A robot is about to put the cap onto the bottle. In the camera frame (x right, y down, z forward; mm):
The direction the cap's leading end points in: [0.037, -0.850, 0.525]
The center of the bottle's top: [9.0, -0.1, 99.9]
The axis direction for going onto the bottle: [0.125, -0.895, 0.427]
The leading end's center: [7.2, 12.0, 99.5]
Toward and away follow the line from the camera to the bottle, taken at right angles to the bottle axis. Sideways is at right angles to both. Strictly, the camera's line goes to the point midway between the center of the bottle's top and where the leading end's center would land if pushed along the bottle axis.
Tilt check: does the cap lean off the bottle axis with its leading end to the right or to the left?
Left

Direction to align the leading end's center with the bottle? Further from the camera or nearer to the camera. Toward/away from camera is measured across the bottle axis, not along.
Nearer

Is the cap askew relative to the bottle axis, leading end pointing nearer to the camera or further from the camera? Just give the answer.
Further

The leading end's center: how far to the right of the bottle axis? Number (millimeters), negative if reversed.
-0.5
